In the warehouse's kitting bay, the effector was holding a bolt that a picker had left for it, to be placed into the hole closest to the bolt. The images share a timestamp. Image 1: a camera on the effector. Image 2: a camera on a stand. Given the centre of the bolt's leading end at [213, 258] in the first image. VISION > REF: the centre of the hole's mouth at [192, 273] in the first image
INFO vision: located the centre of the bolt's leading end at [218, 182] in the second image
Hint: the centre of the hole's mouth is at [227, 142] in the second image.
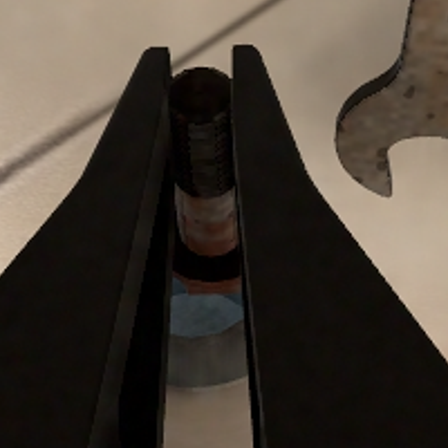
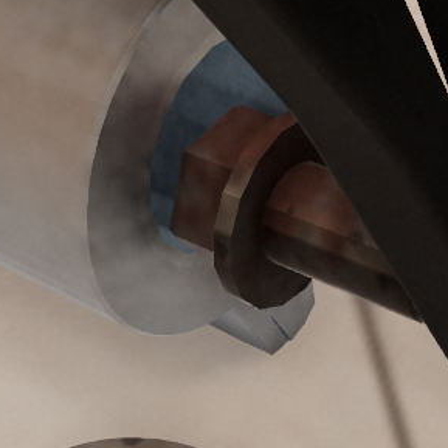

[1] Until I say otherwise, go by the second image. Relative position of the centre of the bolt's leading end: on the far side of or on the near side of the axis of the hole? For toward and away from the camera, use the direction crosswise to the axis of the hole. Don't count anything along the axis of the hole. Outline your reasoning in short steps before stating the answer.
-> The second image: leading end at [218, 182], hole at [227, 142]
The first image: leading end at [213, 258], hole at [192, 273]
Let g be the gap along the axis, d the offset away from the second image's camera, and s the offset downward in the second image
s ≈ 3.9 mm
In the second image it looks 0.6 mm out along the axis: 0.84 g + 0.55 d - 0.01 s = 0.6
In the first image it looks 3.6 mm across the axis (right is positive): -0.61 d + 0.79 s = 3.6
Solving: g = 1.3 mm, d = -0.9 mm
Answer: Near side
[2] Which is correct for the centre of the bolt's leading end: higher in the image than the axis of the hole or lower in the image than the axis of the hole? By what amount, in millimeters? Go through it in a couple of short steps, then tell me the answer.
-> Leading end at [218, 182], hole at [227, 142]
Gap along the axis ≈ 1.3 mm
Pushed straight in, it lands at [207, 178]
Its miss has a component of 40.9 px toward the bottom of the picture
Scale that way ≈ 10.47 px/mm
Offset = 40.9 / 10.47 = 3.9 mm
Answer: Lower, 3.9 mm
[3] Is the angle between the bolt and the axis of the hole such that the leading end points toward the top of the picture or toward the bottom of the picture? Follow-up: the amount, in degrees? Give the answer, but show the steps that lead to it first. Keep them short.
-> Leading end at [218, 182]
10 mm back along its center line: [302, 216]
If it were straight, that would be at [301, 218]
The difference has a component of 2.8 px toward the top of the picture
At about 10.87 px/mm, that's 2.8 / 10.87 = 0.3 mm
Its tail end leans asin(0.3 / 10) = 2° that way, so its leading end points toward the bottom of the picture
Answer: Down, 2 degrees
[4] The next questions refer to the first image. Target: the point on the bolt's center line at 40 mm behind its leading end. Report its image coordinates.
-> [201, 106]
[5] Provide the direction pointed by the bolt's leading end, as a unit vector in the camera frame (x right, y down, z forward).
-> [0.11, 0.64, 0.76]
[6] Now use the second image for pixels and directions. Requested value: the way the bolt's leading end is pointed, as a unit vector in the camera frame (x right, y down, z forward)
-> [-0.78, -0.28, 0.56]
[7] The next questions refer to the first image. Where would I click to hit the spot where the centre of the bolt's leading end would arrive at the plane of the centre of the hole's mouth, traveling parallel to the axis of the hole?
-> [213, 263]
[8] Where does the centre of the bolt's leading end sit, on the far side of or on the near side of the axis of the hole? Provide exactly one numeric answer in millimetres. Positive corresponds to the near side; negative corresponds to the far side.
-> -1.8
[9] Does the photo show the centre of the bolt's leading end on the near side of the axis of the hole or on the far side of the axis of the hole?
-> Far side
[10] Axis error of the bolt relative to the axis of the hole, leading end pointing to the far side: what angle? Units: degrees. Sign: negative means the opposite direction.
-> 1
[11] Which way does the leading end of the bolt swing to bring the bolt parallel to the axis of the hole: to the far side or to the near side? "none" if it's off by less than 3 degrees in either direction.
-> none
